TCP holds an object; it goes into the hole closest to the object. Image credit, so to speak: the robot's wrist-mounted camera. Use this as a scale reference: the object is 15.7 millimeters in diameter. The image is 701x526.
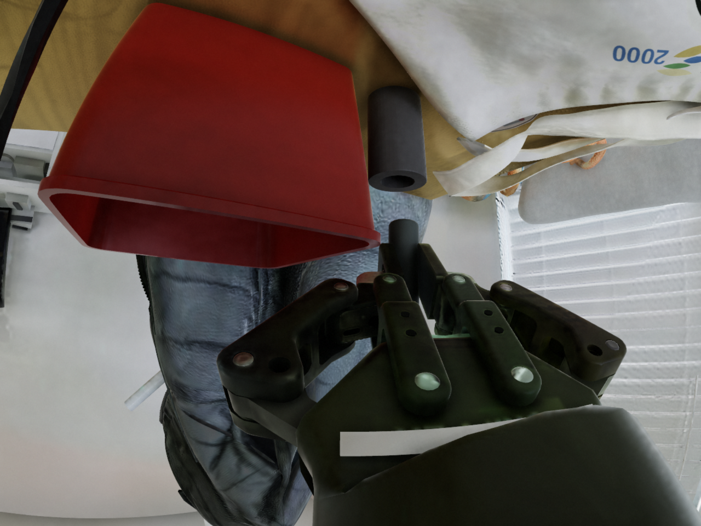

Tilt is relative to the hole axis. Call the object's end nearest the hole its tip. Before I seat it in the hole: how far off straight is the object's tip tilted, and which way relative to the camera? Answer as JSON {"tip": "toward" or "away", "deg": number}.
{"tip": "away", "deg": 6.1}

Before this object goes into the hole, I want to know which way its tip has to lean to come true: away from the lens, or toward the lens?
Toward the lens

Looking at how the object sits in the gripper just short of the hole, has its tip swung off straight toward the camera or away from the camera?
Its tip has swung 6.1° away from the camera.

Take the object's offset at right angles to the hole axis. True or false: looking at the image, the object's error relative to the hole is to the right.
True

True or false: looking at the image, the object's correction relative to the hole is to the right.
False
